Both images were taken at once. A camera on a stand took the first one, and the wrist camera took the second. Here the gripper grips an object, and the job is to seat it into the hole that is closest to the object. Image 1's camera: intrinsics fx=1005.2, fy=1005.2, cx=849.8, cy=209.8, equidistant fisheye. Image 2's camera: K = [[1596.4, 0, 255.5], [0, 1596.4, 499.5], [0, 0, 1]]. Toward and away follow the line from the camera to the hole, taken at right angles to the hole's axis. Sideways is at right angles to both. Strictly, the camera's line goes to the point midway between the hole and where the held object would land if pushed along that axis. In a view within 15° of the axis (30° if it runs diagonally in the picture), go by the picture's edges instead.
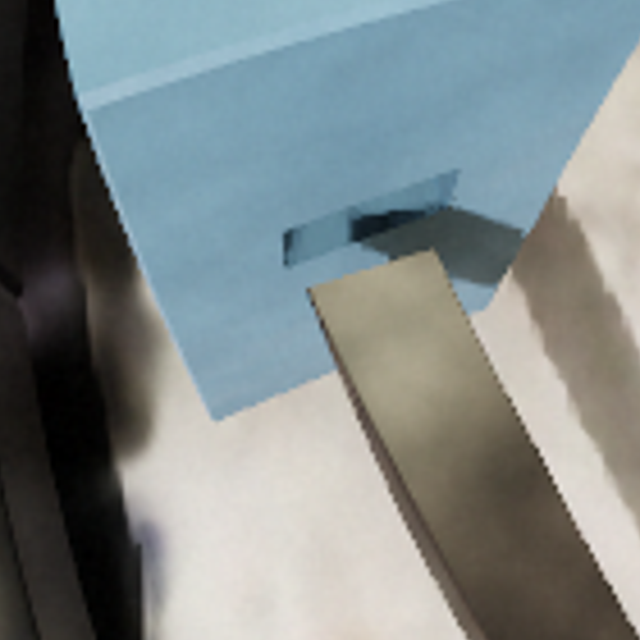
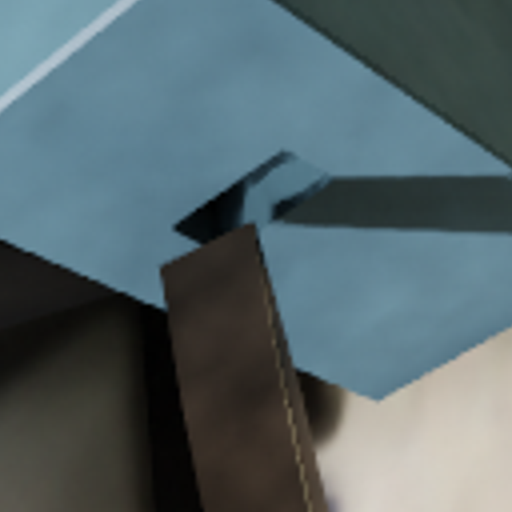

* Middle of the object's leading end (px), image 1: x=371, y=269
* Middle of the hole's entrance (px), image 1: x=370, y=219
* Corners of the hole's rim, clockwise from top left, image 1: x=282, y=231, x=462, y=167, x=447, y=208, x=284, y=269
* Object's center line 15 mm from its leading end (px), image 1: x=464, y=470
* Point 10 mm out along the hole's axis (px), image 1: x=423, y=338
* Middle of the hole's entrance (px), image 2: x=252, y=204
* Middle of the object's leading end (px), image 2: x=206, y=245
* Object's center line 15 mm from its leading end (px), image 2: x=238, y=388
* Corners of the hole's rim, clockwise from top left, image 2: x=169, y=228, x=284, y=148, x=337, y=179, x=223, y=255
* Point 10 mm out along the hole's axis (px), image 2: x=274, y=292
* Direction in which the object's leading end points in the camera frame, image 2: [-0.20, -0.89, 0.40]
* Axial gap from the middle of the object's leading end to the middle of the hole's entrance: 5 mm
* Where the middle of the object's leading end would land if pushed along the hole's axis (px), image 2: x=195, y=197
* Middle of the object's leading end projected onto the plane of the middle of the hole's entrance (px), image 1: x=343, y=201
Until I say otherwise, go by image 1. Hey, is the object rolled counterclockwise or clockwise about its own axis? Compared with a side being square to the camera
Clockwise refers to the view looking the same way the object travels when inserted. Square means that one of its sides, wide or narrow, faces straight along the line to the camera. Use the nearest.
Clockwise
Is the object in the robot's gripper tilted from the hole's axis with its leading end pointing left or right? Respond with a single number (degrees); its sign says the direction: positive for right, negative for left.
1
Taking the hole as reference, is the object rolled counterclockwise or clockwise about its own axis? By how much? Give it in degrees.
12° clockwise
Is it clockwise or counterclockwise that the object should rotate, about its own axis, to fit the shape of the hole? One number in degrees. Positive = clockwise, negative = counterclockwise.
-12
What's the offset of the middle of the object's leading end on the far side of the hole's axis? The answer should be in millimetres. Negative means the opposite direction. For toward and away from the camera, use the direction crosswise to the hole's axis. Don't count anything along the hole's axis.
-6
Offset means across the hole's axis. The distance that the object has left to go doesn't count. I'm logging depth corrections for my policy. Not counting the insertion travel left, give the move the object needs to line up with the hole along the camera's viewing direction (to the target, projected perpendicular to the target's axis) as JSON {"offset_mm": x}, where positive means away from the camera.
{"offset_mm": 6}
